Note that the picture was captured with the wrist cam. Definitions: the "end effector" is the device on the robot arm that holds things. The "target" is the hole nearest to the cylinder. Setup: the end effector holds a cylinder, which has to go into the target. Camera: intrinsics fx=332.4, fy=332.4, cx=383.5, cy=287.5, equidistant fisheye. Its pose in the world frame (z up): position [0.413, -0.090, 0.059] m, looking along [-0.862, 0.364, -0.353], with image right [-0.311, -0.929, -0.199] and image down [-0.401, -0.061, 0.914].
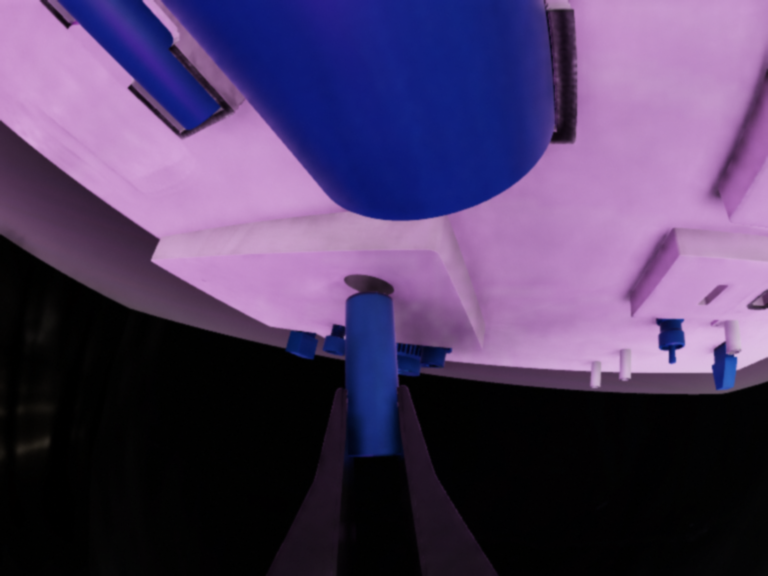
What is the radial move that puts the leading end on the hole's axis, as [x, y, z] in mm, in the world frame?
[-0.1, 1.6, 0.0]
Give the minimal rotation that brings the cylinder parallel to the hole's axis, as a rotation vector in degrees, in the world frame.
[-16, -3, 0]
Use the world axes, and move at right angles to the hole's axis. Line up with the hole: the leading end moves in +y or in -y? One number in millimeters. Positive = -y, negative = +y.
-1.6
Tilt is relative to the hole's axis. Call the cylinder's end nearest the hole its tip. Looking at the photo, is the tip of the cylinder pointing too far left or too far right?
It's pointing too far left.
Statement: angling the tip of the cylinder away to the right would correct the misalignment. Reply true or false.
true
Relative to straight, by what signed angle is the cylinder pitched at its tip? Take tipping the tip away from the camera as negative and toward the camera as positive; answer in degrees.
-9°
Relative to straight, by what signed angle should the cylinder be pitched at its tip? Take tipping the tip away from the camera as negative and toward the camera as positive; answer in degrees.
+9°
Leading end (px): (369,301)
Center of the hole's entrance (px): (368,285)
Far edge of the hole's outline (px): (367,294)
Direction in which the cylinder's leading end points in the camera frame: [-0.05, -0.88, 0.48]
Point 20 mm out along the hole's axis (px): (355,342)
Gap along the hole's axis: 5.7 mm
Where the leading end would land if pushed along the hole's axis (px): (372,285)
